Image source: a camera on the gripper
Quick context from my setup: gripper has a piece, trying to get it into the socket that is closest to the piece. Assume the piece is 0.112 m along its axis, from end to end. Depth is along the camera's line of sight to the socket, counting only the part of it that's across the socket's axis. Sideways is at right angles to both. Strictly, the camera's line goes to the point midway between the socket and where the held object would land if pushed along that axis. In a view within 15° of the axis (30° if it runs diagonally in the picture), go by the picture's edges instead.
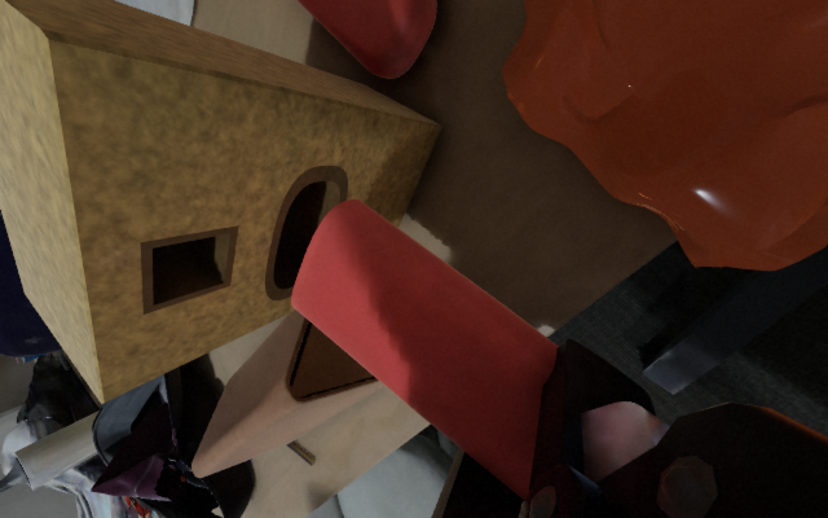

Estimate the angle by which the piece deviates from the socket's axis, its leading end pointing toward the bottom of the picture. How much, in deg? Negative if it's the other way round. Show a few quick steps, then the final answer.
Leading end at [326, 256]
50 mm back along its center line: [460, 362]
If it were straight, that would be at [461, 363]
The difference has a component of 0.1 px toward the top of the picture
At about 3.81 px/mm, that's 0.1 / 3.81 = 0.0 mm
Its rear end leans asin(0.0 / 50) = 0° that way
So: 0

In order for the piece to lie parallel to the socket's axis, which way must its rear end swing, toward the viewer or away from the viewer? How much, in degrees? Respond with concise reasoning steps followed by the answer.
If it were straight, the piece would be seen about 60° from end-on
It's seen about 67° from end-on
Its rear end leans 67 - 60 = 7° away from the viewer, so its leading end points toward the viewer
So: 7 deg toward

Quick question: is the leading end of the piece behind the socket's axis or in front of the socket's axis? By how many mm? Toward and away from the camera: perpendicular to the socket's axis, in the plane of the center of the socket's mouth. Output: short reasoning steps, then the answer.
Leading end at [326, 256], socket at [307, 238]
Gap along the axis ≈ 12.1 mm
Pushed straight in, it lands at [299, 235]
Its miss has a component of 8.1 px toward the viewer
Scale that way ≈ 1.87 px/mm
Offset = 8.1 / 1.87 = 4.3 mm
So: 4.3 mm in front
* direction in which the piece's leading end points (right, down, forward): [-0.79, -0.58, 0.18]
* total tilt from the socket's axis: 7 deg
